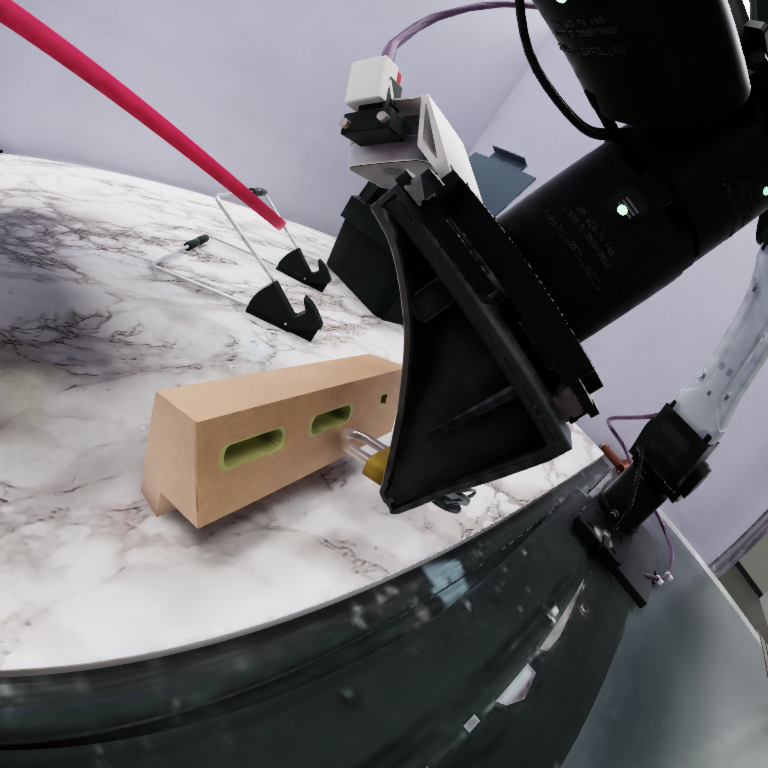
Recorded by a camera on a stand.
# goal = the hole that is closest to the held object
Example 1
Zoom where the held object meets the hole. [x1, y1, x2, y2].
[270, 310, 540, 580]
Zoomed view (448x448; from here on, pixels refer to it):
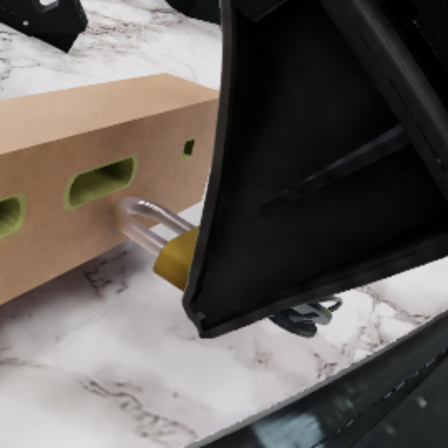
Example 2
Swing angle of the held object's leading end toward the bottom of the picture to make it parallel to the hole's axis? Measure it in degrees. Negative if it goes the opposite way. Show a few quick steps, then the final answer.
Leading end at [117, 201]
50 mm back along its center line: [258, 291]
If it were straight, that would be at [264, 270]
The difference has a component of 21.9 px toward the bottom of the picture
At about 3.62 px/mm, that's 21.9 / 3.62 = 6.0 mm
Its rear end leans asin(6.0 / 50) = 7° that way, so its leading end points toward the top of the picture
Final answer: 7
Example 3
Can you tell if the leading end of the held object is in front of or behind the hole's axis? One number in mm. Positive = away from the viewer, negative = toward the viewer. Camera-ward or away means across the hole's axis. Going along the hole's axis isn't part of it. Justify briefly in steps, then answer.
Leading end at [117, 201], hole at [103, 181]
Gap along the axis ≈ 0.2 mm
Pushed straight in, it lands at [116, 201]
Its miss has a component of 20.7 px away from the viewer
Scale that way ≈ 1.7 px/mm
Offset = 20.7 / 1.7 = 12.2 mm
Final answer: 12.2
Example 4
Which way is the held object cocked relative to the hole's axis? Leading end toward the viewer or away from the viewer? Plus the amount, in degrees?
8° toward
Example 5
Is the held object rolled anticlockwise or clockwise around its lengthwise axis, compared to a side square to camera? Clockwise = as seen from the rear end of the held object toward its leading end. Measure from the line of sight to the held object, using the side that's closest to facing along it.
Anticlockwise
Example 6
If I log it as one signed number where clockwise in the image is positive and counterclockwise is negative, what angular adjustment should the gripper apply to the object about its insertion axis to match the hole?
-8°
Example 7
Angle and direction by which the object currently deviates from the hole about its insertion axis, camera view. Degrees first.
8° clockwise
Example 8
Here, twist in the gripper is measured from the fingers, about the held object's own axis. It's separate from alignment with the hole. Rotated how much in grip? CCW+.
-9°
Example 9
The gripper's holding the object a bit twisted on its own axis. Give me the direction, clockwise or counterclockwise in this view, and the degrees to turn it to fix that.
Counterclockwise, 9°
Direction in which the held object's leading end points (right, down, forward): [-0.82, -0.47, 0.33]
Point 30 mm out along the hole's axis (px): [192, 222]
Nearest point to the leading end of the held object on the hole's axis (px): [103, 181]
